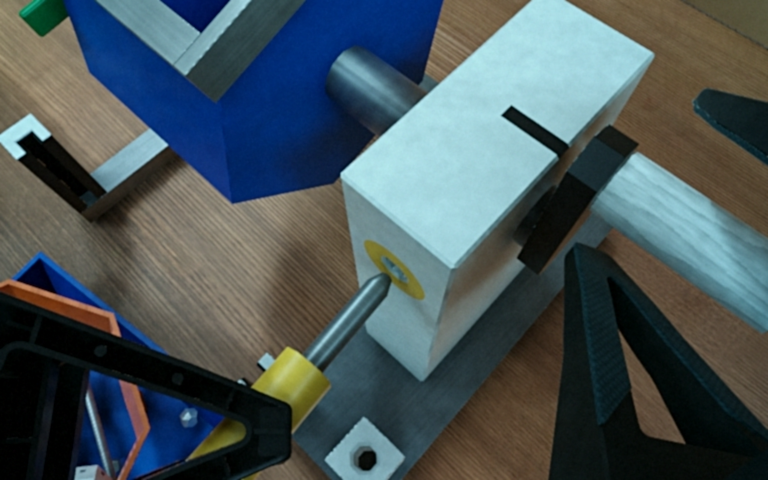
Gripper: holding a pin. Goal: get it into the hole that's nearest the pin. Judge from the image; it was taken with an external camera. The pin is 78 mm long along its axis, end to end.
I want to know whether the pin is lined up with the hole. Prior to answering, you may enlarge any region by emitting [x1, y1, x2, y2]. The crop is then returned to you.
[330, 240, 450, 360]
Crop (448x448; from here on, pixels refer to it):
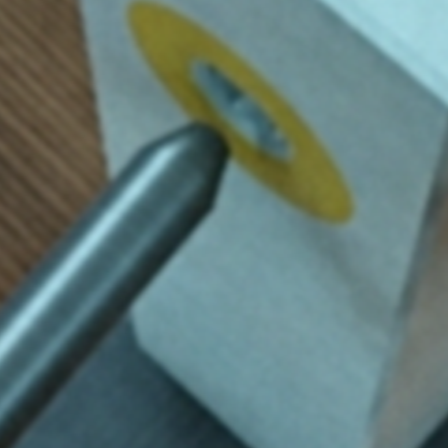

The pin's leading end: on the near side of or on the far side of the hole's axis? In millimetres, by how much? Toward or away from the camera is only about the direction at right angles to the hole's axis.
0.2 mm to the far side

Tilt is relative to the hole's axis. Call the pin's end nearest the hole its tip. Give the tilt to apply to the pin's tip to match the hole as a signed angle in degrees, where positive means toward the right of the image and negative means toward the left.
+2.9°

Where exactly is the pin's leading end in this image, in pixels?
(213, 135)

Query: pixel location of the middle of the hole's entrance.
(237, 111)

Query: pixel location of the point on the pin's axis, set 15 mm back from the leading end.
(99, 268)

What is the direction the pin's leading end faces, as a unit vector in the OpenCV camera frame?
[0.62, -0.69, 0.37]

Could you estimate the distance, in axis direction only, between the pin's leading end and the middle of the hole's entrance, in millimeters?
2.9

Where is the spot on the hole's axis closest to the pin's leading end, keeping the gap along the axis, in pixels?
(214, 135)

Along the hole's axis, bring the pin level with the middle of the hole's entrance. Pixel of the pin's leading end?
(236, 111)

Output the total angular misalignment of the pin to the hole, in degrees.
5.4
